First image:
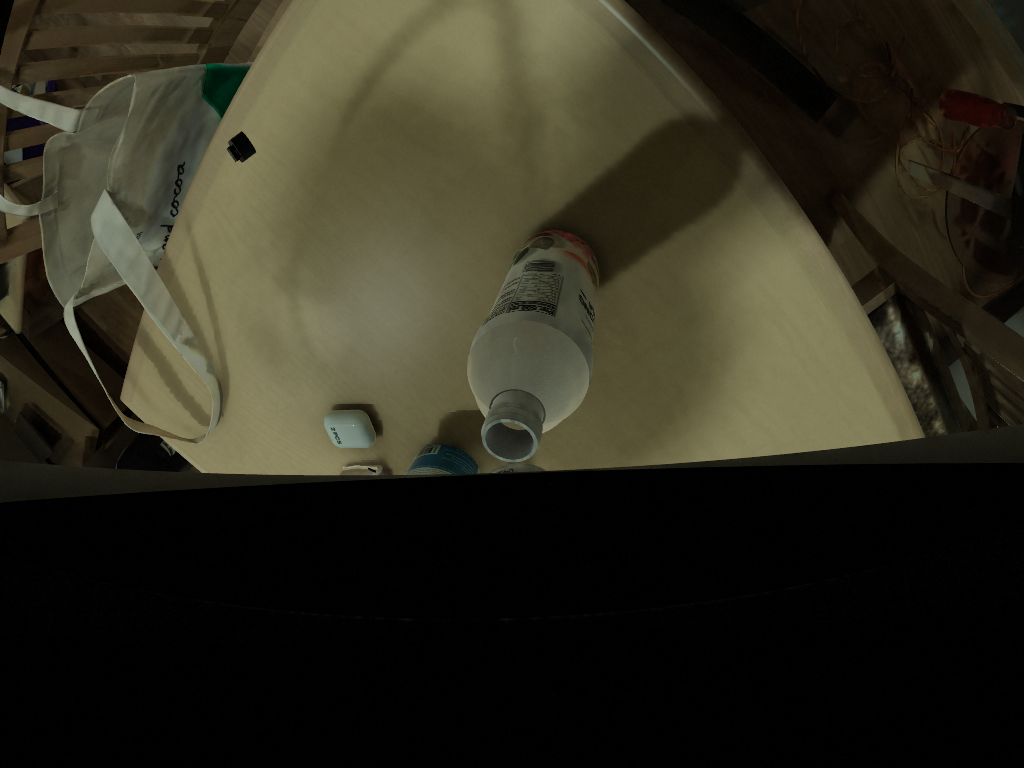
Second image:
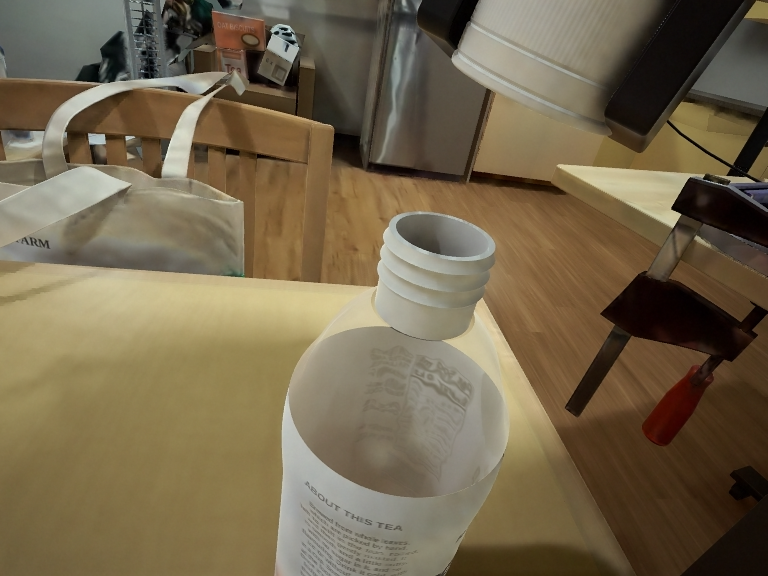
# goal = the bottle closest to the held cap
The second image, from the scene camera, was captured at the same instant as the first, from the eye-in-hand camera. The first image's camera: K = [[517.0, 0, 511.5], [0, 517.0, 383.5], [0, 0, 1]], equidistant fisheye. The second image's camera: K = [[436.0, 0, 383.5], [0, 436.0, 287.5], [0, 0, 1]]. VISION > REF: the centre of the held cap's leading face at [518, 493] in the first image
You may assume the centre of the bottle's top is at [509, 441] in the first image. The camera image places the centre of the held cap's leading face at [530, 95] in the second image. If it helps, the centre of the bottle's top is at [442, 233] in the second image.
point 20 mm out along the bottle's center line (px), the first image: [500, 472]
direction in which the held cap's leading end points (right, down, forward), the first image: [-0.02, -0.54, 0.84]
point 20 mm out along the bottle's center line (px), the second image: [464, 147]
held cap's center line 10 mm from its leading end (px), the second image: [561, 37]
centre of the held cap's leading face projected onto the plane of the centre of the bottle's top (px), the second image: [481, 248]
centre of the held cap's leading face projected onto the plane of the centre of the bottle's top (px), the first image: [530, 440]
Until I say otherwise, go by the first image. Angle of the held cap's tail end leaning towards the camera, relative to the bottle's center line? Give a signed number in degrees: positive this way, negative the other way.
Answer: +4
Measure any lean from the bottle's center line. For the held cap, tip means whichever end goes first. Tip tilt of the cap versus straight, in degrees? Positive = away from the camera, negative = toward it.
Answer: +4°
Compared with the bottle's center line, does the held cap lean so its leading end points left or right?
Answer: left
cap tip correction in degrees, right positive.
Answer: 11
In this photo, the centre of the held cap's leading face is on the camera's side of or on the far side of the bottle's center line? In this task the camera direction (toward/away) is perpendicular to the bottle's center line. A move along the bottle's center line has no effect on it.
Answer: camera's side
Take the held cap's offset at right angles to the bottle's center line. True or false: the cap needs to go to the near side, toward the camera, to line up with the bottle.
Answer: False
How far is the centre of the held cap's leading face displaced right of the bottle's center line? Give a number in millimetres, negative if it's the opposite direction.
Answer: +9
